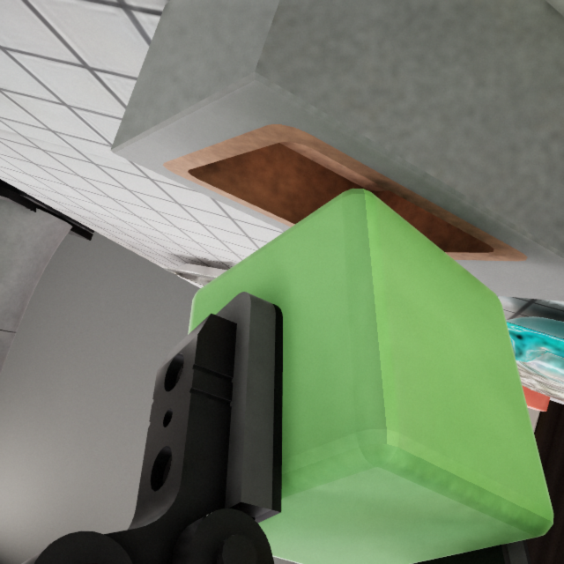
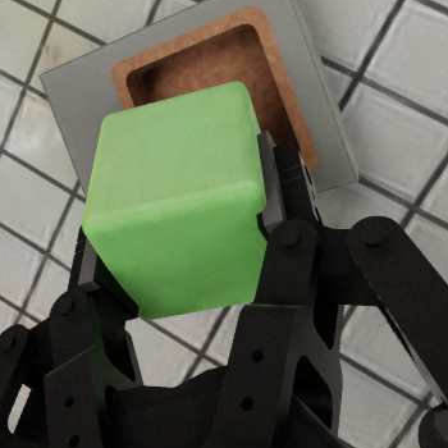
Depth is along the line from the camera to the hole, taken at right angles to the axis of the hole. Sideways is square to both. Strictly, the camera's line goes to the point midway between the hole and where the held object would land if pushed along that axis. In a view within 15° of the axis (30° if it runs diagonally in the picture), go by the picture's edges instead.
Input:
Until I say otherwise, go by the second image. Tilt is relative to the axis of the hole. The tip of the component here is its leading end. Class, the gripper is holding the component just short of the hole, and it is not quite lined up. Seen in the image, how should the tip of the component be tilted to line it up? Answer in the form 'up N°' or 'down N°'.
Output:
down 35°
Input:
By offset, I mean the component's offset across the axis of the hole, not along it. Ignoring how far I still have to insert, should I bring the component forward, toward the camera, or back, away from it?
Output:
I should bring it forward.
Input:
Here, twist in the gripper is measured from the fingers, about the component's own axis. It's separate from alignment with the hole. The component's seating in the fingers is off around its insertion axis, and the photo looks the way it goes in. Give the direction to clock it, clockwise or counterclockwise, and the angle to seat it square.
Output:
counterclockwise, 9°
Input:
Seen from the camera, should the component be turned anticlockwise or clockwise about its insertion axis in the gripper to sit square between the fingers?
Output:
Anticlockwise
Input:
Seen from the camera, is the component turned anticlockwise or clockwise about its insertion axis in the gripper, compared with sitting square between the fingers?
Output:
Clockwise
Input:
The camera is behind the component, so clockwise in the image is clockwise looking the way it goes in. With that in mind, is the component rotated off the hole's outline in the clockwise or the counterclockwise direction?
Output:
It's rotated off in the clockwise direction.
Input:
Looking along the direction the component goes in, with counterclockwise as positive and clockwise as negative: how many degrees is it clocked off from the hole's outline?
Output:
-8°
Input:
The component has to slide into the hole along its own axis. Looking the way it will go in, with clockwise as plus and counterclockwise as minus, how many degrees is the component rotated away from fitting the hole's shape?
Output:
+8°
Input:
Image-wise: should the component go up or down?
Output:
Up
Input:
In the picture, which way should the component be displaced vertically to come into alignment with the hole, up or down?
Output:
Up
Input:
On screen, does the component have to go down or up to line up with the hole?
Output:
Up
